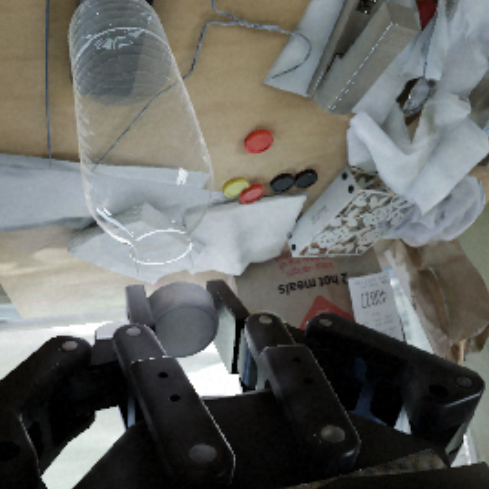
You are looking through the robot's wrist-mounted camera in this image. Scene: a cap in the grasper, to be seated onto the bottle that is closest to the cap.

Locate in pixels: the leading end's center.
x=177, y=312
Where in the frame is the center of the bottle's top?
x=161, y=250
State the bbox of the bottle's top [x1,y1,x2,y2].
[130, 232, 193, 266]
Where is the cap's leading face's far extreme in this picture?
x=183, y=339
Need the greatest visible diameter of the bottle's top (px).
64 px
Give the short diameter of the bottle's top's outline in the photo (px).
31 px
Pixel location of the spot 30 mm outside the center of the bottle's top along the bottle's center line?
x=173, y=315
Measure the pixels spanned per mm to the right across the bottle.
2.3
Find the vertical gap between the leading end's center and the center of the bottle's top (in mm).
31.7 mm
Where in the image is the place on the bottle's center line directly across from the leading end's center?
x=174, y=319
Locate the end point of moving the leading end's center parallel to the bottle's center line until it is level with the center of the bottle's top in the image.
x=164, y=241
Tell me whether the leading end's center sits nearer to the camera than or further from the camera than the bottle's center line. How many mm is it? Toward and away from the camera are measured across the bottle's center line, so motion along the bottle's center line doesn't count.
nearer, 7.1 mm
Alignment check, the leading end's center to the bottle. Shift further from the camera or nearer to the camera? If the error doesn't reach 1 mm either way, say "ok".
further
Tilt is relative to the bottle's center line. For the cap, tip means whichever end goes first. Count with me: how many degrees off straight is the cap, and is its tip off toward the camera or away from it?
30 degrees, away from the camera.
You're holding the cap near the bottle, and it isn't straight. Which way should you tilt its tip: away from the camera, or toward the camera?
toward
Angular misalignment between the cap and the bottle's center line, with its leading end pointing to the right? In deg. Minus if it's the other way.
-3
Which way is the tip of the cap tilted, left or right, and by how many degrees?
Left, 3 degrees
